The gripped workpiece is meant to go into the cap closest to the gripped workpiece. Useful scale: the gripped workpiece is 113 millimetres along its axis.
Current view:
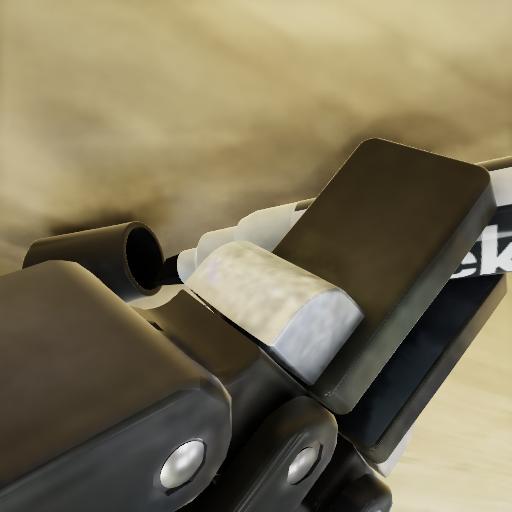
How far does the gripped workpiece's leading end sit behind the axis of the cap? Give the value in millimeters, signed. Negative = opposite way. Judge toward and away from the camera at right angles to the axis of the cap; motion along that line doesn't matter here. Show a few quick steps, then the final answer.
Leading end at [156, 277], cap at [145, 258]
Gap along the axis ≈ 2.8 mm
Pushed straight in, it lands at [144, 279]
Its miss has a component of 5.7 px toward the viewer
Scale that way ≈ 2.66 px/mm
Offset = 5.7 / 2.66 = 2.1 mm
So: -2.1
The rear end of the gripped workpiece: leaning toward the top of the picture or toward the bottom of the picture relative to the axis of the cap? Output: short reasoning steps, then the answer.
Leading end at [156, 277]
50 mm back along its center line: [415, 235]
If it were straight, that would be at [414, 219]
The difference has a component of 15.6 px toward the bottom of the picture
At about 6.12 px/mm, that's 15.6 / 6.12 = 2.5 mm
Its rear end leans asin(2.5 / 50) = 3° that way, so its leading end points toward the top of the picture
So: down
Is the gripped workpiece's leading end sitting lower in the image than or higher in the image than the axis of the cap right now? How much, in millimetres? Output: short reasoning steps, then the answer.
Leading end at [156, 277], cap at [145, 258]
Gap along the axis ≈ 2.8 mm
Pushed straight in, it lands at [144, 279]
Its miss has a component of 20.9 px toward the bottom of the picture
Scale that way ≈ 4.99 px/mm
Offset = 20.9 / 4.99 = 4.2 mm
So: lower, 4.2 mm
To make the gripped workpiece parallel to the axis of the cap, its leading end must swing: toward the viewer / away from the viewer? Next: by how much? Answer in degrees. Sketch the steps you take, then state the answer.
If it were straight, the gripped workpiece would be seen about 59° from end-on
It's seen about 56° from end-on
Its rear end leans 59 - 56 = 3° toward the viewer, so its leading end points away from the viewer
So: toward, 3°
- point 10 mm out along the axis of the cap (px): [188, 247]
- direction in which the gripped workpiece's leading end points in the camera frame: [-0.91, 0.15, 0.40]
